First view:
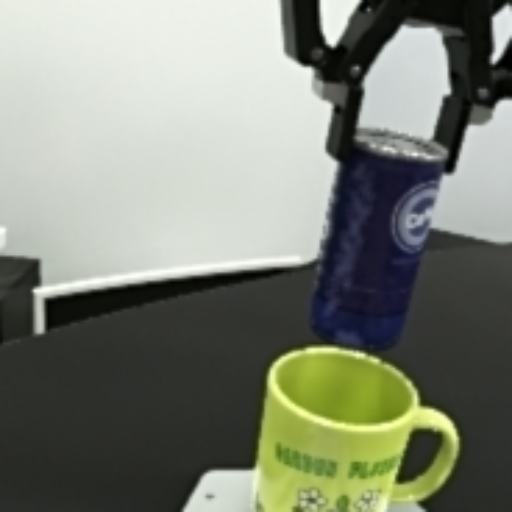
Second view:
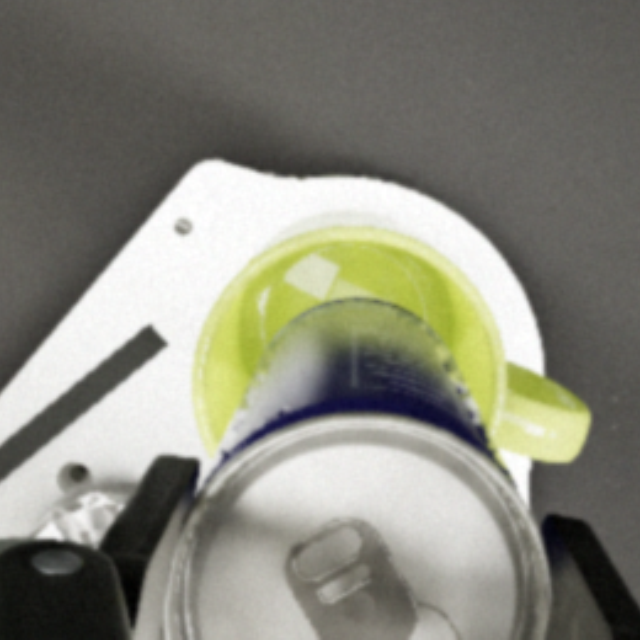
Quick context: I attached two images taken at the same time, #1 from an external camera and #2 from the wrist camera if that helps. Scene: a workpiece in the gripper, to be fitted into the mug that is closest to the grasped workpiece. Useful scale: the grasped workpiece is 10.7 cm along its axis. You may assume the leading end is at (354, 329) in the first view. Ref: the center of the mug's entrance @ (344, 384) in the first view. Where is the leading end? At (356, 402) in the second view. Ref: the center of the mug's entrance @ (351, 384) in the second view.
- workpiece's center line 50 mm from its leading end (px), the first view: (373, 245)
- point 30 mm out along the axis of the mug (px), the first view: (355, 338)
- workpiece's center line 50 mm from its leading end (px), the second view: (357, 470)
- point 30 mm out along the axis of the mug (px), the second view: (353, 414)
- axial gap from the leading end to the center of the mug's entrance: 33.4 mm
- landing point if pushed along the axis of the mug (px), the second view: (353, 370)
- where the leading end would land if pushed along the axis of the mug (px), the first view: (342, 381)
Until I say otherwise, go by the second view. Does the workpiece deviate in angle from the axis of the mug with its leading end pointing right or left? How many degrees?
right, 1°
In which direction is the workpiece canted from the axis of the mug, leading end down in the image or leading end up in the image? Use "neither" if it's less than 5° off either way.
neither
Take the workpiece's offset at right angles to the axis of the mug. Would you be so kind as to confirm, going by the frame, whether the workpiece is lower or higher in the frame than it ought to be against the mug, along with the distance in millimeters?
Higher, 3.8 mm
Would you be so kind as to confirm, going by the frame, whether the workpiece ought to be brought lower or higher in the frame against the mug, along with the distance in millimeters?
Lower, 3.8 mm
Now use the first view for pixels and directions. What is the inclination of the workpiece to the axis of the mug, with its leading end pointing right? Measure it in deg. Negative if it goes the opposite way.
1
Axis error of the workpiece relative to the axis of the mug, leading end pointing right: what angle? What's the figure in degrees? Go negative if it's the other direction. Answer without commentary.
1
